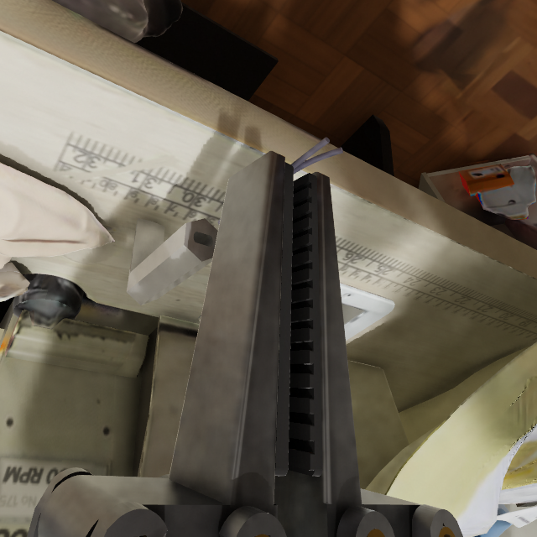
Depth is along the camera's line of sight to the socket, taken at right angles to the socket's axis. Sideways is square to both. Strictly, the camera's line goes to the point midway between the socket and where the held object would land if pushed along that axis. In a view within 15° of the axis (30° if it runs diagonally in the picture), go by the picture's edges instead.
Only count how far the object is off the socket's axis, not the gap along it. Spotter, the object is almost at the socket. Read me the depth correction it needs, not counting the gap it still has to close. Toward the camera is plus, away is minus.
+2.3 mm
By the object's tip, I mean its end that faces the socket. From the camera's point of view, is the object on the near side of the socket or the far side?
The far side.
